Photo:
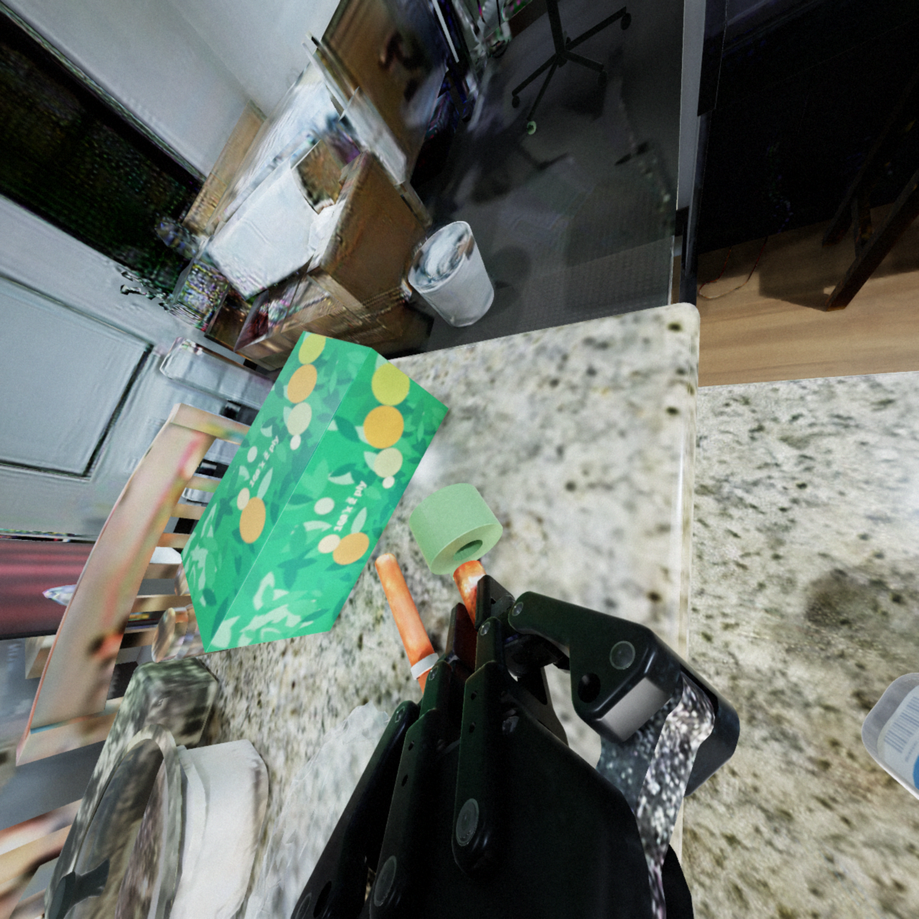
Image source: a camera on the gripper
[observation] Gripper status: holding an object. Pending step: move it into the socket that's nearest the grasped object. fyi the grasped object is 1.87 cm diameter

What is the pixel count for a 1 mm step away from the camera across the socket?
0.6

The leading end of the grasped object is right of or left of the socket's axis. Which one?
Left

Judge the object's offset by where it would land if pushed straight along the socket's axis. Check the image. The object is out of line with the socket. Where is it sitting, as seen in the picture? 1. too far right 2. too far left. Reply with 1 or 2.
2

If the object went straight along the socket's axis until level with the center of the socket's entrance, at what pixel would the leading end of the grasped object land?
(460, 557)

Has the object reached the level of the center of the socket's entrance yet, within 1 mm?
No

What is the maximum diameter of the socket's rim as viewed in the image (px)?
35

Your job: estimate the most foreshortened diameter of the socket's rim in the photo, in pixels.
12

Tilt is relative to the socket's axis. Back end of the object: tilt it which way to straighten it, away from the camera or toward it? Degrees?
Away from the camera, 14°

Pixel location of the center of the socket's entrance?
(468, 550)

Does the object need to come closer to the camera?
Yes.

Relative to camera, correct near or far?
Near

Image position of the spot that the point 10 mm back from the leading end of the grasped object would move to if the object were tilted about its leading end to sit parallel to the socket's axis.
(476, 586)

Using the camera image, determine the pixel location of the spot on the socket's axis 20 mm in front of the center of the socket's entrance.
(485, 580)

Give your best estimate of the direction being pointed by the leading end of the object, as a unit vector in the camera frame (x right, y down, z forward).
[-0.37, -0.55, 0.75]

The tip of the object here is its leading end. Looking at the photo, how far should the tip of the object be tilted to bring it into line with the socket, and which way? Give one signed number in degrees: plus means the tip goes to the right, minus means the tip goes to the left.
-3°

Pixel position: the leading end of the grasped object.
(467, 571)

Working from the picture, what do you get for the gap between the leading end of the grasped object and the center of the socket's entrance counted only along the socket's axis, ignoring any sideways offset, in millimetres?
10
